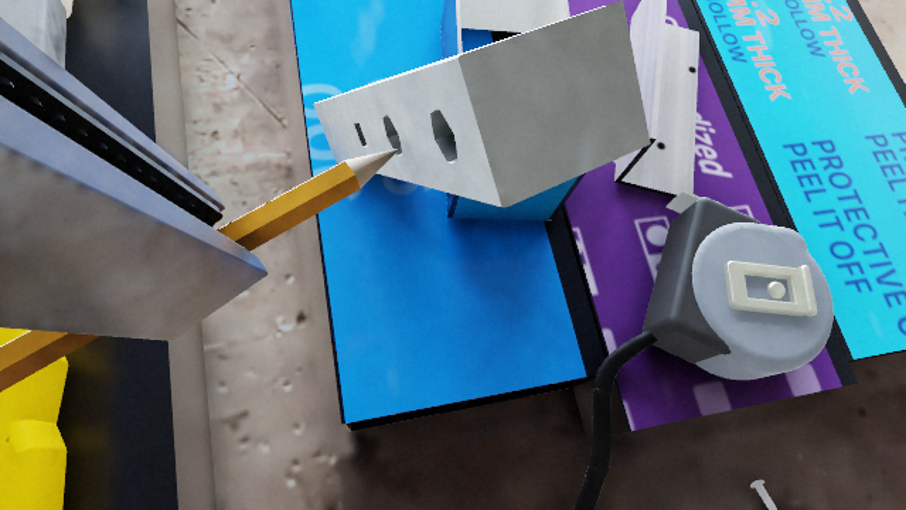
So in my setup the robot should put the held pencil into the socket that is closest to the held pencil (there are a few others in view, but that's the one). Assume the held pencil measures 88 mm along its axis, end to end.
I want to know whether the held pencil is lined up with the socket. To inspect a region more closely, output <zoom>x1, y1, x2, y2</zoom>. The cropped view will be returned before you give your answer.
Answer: <zoom>260, 30, 490, 260</zoom>
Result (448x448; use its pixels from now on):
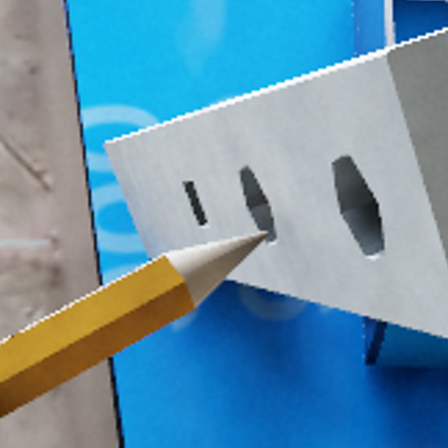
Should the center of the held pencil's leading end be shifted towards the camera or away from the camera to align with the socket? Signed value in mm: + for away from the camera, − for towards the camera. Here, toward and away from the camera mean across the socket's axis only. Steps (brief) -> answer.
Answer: Leading end at (267, 233), socket at (258, 206)
Gap along the axis ≈ 1.5 mm
Pushed straight in, it lands at (280, 228)
Its miss has a component of 12.4 px towards the camera
Scale that way ≈ 2.29 px/mm
Offset = 12.4 / 2.29 = 5.4 mm
Answer: 5.4
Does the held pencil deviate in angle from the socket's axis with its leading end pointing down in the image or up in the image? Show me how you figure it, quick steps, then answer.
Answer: Leading end at (267, 233)
30 mm back along its center line: (28, 364)
If it were straight, that would be at (9, 330)
The difference has a component of 37.8 px down in the image
At about 9.73 px/mm, that's 37.8 / 9.73 = 3.9 mm
Its rear end leans asin(3.9 / 30) = 7° that way, so its leading end points up in the image
Answer: up
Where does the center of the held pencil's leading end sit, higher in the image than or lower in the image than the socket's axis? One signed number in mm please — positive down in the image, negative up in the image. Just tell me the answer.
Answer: 3.2
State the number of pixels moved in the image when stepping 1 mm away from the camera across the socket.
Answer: 2.2
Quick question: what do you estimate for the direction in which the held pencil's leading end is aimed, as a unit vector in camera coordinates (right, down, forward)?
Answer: [0.80, -0.52, 0.31]
